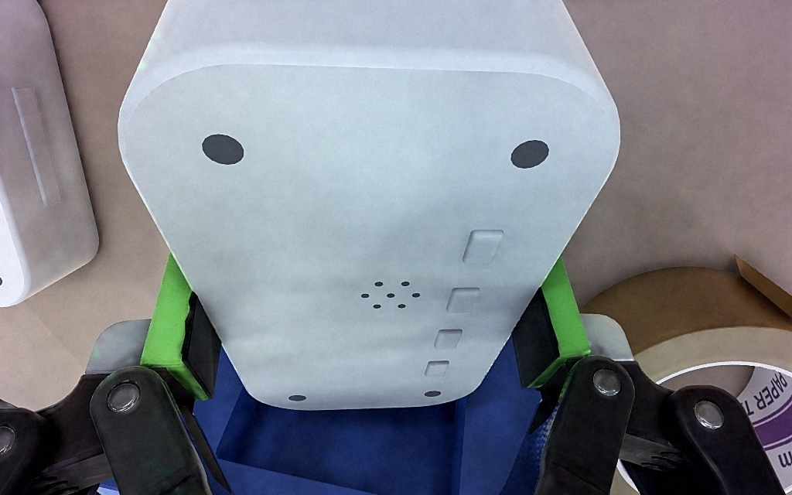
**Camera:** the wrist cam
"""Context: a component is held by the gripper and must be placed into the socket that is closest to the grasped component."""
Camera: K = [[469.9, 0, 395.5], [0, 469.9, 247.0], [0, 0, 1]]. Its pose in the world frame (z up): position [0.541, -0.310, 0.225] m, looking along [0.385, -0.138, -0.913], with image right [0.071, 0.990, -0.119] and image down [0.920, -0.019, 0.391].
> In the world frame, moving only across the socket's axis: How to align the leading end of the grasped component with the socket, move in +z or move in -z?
+z

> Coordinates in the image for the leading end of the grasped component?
(364, 349)

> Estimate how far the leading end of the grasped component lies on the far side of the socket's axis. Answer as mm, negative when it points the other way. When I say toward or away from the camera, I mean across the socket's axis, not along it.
+21

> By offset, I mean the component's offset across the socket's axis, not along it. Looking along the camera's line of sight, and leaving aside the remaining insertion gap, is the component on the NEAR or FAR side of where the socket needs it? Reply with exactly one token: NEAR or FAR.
FAR

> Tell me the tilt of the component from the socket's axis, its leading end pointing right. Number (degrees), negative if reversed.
+1

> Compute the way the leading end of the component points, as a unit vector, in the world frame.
[0.84, -0.19, -0.50]

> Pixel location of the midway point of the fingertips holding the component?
(368, 213)

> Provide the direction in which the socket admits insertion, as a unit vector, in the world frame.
[0.89, -0.21, -0.41]

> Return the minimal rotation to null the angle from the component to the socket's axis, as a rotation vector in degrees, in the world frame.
[-1, -6, 0]

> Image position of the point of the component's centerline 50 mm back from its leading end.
(367, 280)

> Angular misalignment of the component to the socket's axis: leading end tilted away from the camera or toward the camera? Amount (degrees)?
Away, 6 degrees

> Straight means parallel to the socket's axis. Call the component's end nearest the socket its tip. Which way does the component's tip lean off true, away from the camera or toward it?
Away

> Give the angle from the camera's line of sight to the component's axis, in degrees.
24 degrees

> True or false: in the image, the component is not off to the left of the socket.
True

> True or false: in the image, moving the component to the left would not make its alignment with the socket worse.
True

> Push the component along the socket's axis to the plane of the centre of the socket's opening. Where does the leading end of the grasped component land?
(363, 356)

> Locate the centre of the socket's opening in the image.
(352, 409)

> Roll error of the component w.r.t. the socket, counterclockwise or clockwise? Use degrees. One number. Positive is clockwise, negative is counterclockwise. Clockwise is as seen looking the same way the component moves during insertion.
-14

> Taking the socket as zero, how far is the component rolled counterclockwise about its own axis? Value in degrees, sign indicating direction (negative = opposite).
+14

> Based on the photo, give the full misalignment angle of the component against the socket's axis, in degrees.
6 degrees
